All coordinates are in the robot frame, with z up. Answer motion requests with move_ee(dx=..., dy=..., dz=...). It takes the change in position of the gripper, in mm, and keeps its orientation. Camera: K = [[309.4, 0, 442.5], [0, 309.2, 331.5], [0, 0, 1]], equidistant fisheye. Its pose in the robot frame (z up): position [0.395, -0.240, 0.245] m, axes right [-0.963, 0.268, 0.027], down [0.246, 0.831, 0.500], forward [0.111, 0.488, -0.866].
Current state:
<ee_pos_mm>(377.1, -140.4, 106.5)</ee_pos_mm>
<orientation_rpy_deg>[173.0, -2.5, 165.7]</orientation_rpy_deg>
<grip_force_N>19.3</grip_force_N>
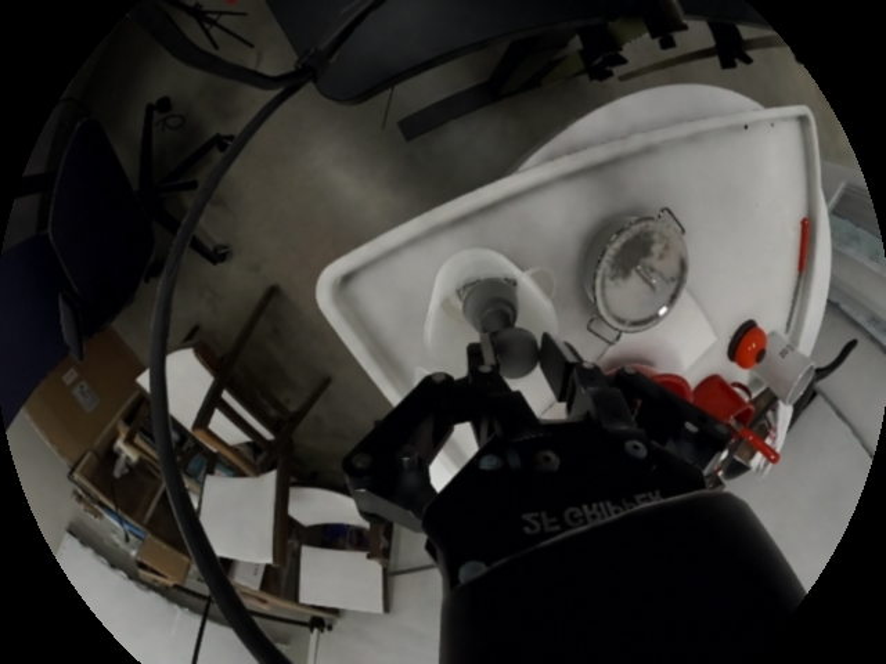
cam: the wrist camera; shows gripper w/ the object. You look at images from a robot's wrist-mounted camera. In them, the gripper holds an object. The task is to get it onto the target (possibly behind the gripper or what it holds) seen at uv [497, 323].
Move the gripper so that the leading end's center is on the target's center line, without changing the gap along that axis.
move_ee(dx=4.0, dy=-5.6, dz=0.0)
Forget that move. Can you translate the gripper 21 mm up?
move_ee(dx=0.0, dy=0.0, dz=21.0)
